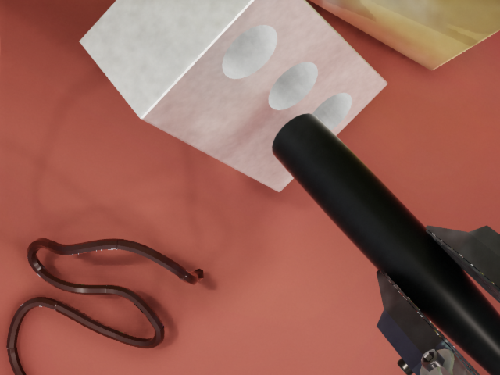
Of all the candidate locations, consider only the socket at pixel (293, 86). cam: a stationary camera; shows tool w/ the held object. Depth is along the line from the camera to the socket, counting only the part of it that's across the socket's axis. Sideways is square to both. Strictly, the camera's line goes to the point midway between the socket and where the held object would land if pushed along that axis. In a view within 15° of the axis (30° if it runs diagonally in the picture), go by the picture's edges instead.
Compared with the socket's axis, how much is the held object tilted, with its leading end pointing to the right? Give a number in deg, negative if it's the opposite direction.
-1

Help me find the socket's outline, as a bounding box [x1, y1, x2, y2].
[268, 61, 317, 110]

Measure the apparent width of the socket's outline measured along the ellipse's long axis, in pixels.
61

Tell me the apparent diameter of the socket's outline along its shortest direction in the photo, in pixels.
32

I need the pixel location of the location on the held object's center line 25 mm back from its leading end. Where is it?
[339, 182]

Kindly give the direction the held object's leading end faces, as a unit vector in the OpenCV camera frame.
[-0.58, -0.66, 0.47]

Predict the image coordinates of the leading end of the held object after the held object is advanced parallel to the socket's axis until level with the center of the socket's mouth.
[265, 102]
